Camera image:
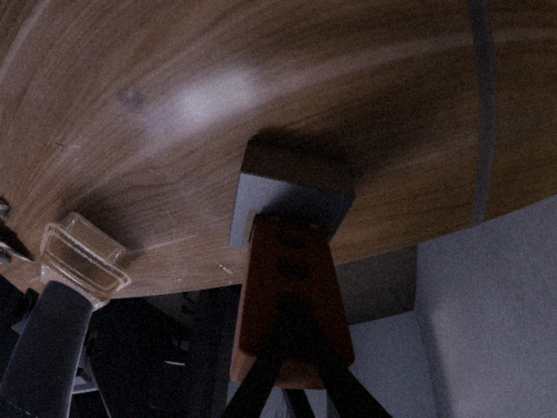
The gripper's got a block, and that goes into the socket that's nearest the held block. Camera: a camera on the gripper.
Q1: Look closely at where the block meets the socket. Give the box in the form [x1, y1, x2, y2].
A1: [150, 140, 420, 410]
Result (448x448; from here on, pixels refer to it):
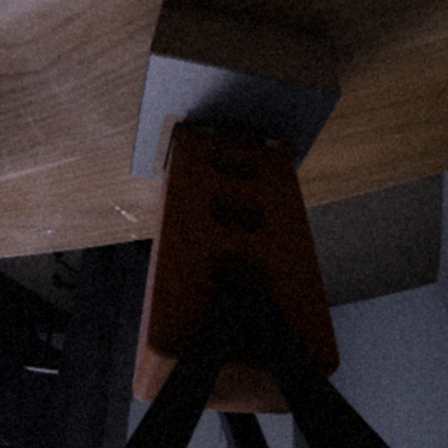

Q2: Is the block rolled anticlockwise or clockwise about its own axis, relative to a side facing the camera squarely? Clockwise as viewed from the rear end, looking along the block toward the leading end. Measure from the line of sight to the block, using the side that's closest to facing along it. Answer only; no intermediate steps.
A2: Clockwise

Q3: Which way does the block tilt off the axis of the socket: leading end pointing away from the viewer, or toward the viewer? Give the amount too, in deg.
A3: 14 degrees away

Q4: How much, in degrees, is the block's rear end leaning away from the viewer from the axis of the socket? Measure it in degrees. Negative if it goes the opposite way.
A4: -14

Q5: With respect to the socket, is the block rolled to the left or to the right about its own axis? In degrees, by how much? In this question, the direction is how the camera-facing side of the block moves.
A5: 1 degree right

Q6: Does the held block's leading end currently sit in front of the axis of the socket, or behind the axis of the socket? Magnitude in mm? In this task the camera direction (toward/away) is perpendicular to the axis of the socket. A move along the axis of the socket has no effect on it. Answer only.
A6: 1.7 mm in front

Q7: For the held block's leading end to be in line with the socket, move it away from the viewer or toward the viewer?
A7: Away

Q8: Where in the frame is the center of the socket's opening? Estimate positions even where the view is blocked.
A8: [224, 158]

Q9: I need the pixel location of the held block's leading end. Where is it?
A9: [225, 168]

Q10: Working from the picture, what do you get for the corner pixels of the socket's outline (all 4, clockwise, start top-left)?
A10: [175, 120], [292, 143], [265, 190], [162, 172]

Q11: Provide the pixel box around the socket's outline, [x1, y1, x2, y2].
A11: [162, 120, 292, 190]

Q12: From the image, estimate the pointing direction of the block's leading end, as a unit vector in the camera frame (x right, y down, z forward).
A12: [0.00, -0.49, 0.87]

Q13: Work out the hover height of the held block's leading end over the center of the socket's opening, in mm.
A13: 7.4

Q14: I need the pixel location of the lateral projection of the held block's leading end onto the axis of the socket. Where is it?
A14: [224, 170]

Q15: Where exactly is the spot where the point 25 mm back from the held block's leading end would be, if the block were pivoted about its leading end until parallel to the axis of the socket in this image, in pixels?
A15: [223, 212]

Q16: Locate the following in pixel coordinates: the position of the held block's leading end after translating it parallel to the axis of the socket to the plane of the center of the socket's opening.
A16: [225, 156]

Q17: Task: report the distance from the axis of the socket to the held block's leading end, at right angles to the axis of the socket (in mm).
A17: 1.8
